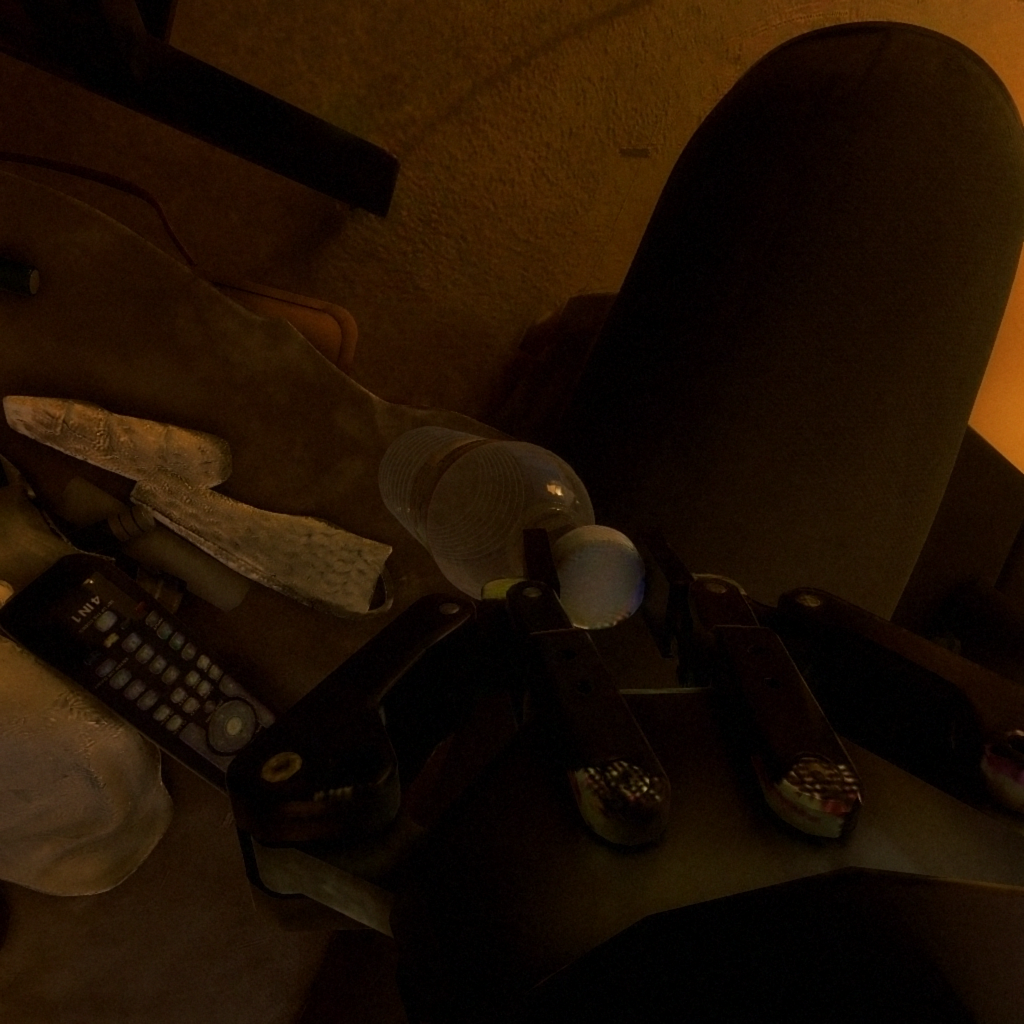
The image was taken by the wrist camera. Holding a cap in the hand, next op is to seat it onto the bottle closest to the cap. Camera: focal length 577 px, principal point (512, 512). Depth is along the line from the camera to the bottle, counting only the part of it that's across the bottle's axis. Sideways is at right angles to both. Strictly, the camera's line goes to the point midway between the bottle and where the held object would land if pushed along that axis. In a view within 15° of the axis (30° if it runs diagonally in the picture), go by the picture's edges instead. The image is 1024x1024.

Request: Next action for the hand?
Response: Tilt the cap's rear end 17° up in the image and 13° farther from the camera, pivoting on its leading end. Then push it straight on.
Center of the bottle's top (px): (565, 555)
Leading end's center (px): (591, 570)
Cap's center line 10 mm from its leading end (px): (597, 586)
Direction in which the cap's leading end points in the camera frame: [-0.04, -0.34, 0.94]
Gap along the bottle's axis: 17 mm
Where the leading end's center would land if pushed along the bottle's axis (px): (565, 555)
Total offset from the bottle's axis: 0 mm
